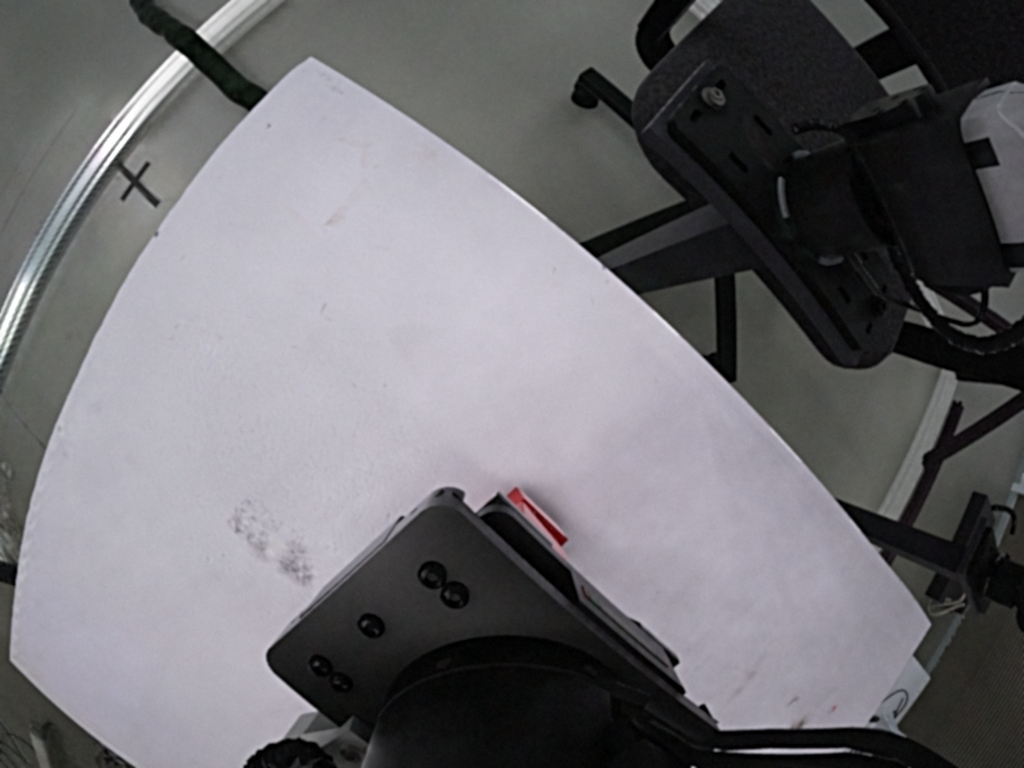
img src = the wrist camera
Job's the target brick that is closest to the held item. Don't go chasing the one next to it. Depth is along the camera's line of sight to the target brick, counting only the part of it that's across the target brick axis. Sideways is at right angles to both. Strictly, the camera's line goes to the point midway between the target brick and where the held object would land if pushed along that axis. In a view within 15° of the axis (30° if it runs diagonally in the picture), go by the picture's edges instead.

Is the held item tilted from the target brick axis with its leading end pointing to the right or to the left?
Right
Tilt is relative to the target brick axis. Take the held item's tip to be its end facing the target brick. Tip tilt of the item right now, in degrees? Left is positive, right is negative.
-9°
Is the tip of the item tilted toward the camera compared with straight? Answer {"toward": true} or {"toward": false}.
{"toward": false}
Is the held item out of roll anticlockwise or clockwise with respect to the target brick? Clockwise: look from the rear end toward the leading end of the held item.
Clockwise
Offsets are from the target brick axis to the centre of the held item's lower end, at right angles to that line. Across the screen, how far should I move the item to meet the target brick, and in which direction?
3.9 mm to the right
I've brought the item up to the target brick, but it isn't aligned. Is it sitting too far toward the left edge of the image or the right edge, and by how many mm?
The left edge, 3.9 mm
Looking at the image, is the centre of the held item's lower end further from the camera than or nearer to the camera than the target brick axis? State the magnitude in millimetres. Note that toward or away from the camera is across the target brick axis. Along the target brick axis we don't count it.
Nearer, 4.8 mm
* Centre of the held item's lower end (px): (515, 547)
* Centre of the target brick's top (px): (523, 544)
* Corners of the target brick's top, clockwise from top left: (479, 546), (525, 503), (566, 541), (522, 582)
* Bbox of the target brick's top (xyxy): [479, 503, 566, 582]
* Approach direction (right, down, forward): [-0.19, -0.08, 0.98]
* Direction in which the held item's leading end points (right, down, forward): [-0.02, -0.06, 1.00]
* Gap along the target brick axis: 8.4 mm
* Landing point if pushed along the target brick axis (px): (511, 540)
